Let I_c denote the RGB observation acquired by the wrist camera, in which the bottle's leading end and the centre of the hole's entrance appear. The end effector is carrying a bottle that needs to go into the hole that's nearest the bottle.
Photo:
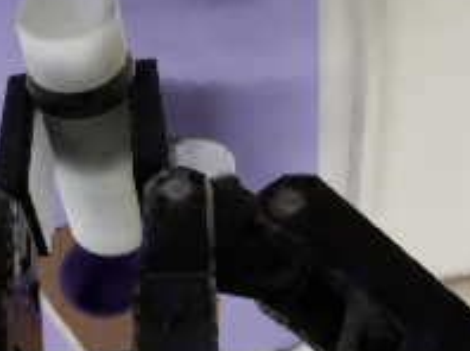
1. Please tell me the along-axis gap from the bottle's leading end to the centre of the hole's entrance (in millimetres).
30.6
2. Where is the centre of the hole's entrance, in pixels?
(106, 273)
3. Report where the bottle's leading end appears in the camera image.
(114, 223)
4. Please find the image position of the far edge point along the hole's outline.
(96, 236)
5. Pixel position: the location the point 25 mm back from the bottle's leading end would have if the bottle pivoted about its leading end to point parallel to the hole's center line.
(103, 177)
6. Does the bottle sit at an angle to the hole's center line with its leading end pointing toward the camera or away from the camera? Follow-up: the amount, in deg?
5.9° toward
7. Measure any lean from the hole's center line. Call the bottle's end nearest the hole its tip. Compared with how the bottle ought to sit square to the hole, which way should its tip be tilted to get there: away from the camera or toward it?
Away from the camera
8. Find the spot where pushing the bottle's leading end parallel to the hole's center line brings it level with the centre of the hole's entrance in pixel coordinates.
(125, 267)
